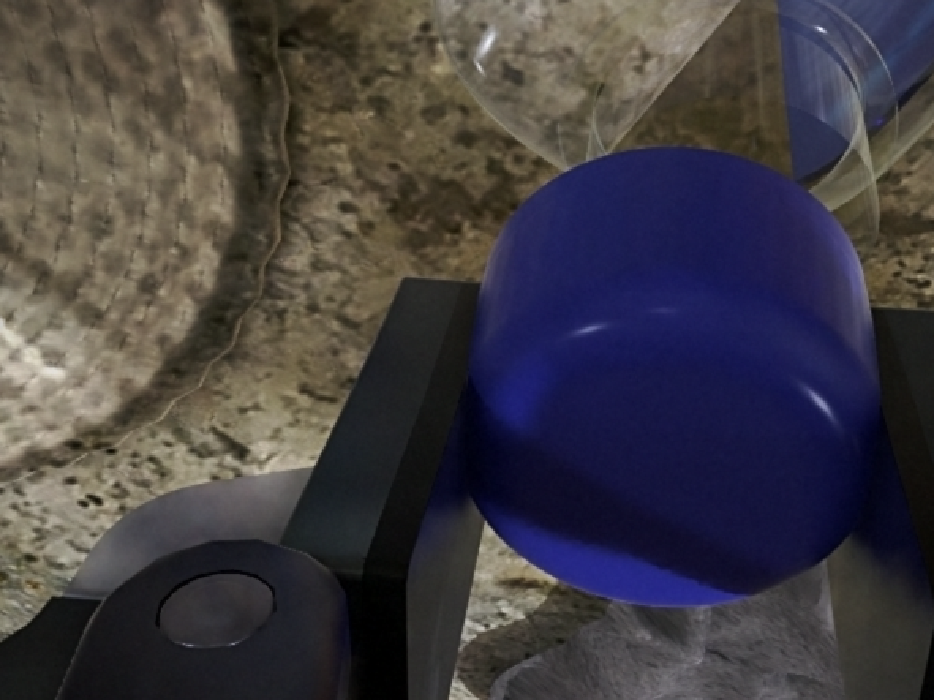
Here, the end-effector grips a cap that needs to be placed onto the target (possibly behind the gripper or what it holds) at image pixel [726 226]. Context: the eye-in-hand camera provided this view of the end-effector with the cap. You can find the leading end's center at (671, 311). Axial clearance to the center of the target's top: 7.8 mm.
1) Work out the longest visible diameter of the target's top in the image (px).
300 px

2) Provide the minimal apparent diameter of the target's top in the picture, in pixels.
239 px

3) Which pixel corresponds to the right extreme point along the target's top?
(880, 228)

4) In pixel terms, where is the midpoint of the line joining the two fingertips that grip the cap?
(662, 394)

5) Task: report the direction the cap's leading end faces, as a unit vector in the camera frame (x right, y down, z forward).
[0.08, -0.59, 0.81]

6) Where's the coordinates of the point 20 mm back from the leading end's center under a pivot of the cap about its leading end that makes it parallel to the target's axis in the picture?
(663, 501)

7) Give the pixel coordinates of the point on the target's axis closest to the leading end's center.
(727, 284)

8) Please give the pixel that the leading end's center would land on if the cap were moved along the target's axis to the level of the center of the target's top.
(674, 253)

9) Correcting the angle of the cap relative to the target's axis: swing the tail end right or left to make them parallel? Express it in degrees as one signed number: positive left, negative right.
0

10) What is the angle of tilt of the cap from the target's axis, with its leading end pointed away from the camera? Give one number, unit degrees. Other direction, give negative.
+4

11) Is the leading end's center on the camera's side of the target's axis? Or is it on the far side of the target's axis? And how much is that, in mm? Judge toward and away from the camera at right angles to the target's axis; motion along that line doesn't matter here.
Far side, 3.0 mm

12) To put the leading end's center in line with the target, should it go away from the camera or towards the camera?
Towards
